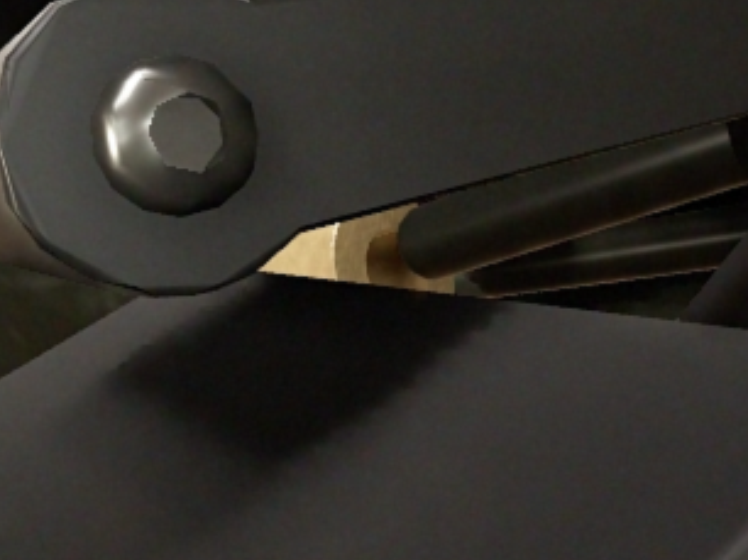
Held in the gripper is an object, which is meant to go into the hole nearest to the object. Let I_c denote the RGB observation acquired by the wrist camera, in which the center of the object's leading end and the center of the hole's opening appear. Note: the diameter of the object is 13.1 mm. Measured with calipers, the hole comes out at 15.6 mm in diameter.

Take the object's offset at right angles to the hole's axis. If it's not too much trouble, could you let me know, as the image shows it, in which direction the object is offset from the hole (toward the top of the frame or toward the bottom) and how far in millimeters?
Toward the top of the frame, 3 mm

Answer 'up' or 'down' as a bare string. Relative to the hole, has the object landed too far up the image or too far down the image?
up

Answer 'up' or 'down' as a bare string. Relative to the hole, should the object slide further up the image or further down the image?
down

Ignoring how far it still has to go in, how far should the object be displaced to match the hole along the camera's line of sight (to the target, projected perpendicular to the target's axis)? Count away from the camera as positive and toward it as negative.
+2 mm

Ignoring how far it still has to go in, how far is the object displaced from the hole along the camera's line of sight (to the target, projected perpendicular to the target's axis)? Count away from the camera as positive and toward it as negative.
-2 mm
